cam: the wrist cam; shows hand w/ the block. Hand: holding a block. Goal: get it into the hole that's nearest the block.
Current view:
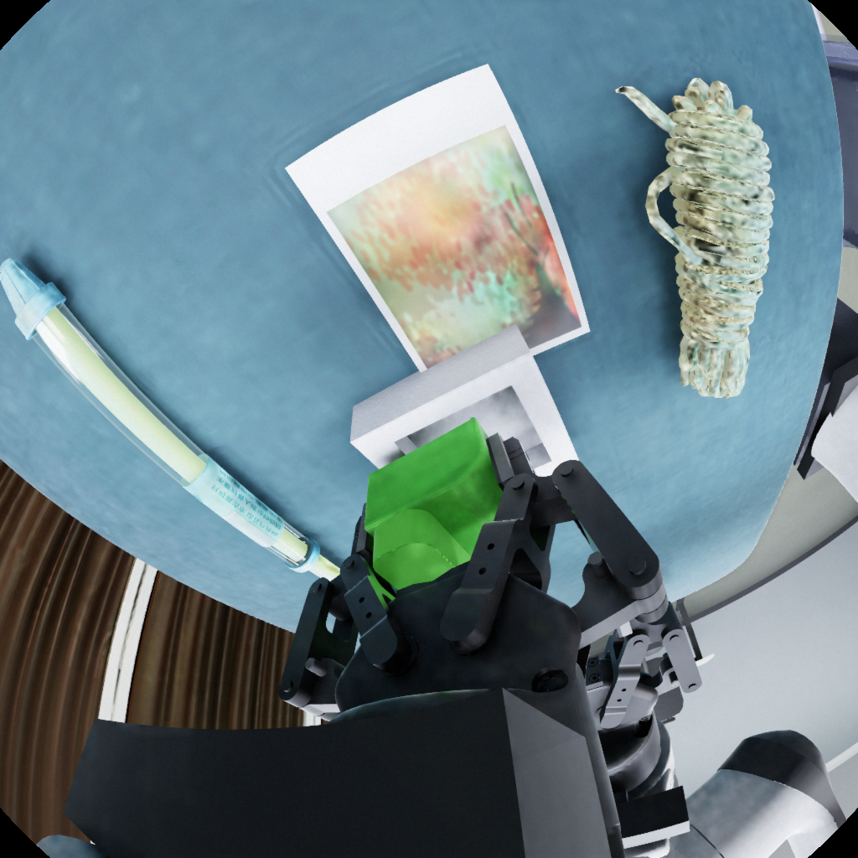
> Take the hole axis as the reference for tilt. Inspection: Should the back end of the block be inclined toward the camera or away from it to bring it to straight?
The back end should be inclined 11° away from the camera.

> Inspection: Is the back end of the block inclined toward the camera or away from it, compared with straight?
The back end is inclined 11° toward the camera.

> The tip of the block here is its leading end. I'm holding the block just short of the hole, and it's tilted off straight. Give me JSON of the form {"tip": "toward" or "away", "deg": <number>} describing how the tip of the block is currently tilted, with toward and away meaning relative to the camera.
{"tip": "away", "deg": 11}

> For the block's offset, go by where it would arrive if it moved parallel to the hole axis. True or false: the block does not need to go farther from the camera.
True

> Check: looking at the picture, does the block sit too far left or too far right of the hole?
Too far left

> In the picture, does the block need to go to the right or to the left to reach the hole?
It needs to go to the right.
